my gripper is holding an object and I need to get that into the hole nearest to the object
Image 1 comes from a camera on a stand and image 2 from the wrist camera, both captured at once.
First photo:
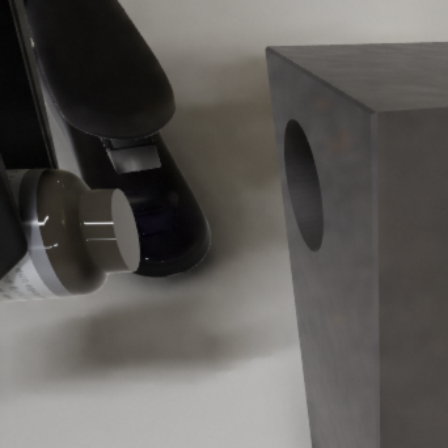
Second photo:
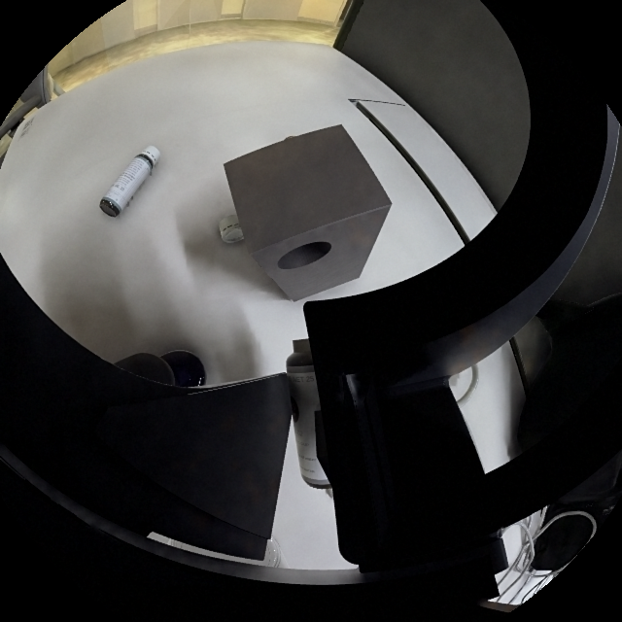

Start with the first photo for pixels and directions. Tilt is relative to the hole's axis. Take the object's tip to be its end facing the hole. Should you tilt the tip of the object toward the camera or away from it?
away
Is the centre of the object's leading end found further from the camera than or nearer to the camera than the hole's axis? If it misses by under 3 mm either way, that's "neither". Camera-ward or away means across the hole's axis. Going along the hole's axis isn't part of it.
Further
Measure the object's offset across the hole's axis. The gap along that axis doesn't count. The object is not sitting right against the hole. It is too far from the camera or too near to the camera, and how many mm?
Too far from the camera, by 12.6 mm.
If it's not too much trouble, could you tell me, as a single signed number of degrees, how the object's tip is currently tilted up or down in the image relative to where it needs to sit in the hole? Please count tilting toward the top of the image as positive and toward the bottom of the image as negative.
-4°
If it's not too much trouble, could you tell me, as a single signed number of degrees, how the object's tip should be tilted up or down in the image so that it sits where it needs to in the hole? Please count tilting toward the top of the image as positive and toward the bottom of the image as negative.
+4°
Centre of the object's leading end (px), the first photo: (126,230)
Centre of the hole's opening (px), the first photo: (302,188)
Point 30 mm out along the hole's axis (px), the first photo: (140,208)
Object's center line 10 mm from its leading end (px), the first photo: (72,234)
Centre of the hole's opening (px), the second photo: (304,256)
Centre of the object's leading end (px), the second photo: (310,338)
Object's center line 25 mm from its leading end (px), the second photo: (316,393)
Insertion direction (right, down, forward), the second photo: [-0.35, -0.93, 0.13]
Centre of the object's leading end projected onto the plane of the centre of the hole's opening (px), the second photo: (285,269)
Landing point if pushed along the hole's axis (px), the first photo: (292,208)
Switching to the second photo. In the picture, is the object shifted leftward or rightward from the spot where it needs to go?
It's shifted leftward.
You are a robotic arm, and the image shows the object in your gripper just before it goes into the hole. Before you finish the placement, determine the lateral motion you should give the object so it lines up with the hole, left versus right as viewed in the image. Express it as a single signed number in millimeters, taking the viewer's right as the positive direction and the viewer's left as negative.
+10.3 mm
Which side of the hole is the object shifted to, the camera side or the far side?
The far side, 8.2 mm.
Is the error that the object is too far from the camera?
Yes
